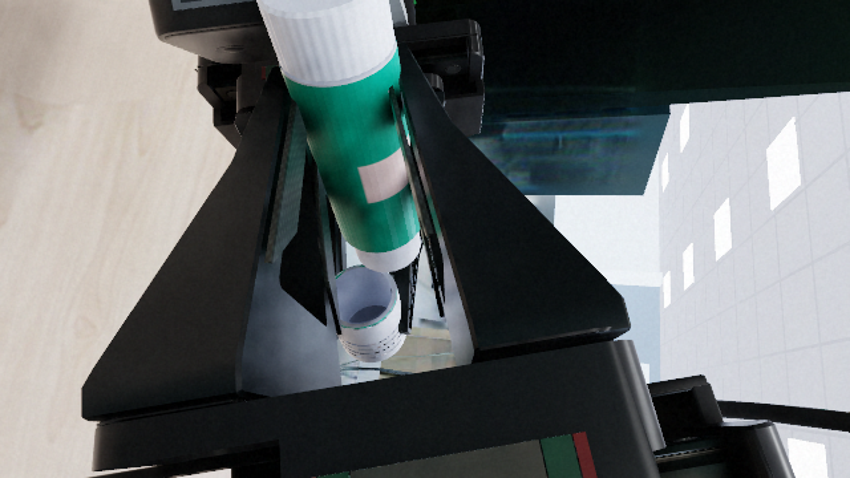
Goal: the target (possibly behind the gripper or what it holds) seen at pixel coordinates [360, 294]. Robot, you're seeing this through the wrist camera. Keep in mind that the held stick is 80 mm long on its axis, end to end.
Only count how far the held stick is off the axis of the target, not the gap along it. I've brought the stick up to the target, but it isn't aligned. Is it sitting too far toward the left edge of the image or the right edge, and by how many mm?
The right edge, 13.0 mm
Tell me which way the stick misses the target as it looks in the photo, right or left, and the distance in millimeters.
Right, 13.0 millimeters
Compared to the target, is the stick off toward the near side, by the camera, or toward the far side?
Toward the far side, 1.8 mm.
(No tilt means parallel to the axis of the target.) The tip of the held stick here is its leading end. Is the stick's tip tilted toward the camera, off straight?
Yes.
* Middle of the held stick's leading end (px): (388, 245)
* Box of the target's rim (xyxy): [328, 267, 392, 323]
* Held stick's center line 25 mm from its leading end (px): (373, 189)
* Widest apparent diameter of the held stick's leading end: 65 px
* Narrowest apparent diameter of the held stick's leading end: 51 px
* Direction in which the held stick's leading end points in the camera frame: [0.10, 0.61, 0.79]
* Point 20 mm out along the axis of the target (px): (348, 261)
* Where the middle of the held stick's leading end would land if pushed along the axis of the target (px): (396, 278)
